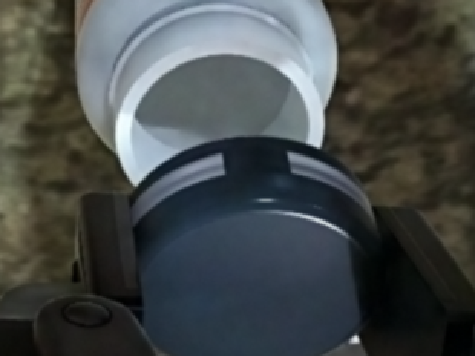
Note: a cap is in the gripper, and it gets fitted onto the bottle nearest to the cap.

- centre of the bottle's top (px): (219,134)
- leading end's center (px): (243,229)
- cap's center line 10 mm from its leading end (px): (250,276)
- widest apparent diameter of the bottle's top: 209 px
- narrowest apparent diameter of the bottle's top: 177 px
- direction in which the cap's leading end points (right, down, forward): [0.03, -0.66, 0.75]
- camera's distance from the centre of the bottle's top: 19.3 cm
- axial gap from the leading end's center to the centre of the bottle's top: 25.5 mm
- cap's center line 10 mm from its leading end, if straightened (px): (251,268)
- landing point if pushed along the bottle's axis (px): (224,145)
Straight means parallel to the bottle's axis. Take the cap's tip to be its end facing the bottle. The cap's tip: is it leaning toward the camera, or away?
toward
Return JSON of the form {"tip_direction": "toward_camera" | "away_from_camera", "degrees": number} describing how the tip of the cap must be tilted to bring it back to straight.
{"tip_direction": "away_from_camera", "degrees": 9}
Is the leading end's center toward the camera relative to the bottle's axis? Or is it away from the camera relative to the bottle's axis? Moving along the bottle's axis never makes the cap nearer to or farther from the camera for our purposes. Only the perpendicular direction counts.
away
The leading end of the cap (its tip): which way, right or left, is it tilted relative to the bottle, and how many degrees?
Right, 3°
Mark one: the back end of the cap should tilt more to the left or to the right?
right
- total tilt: 9°
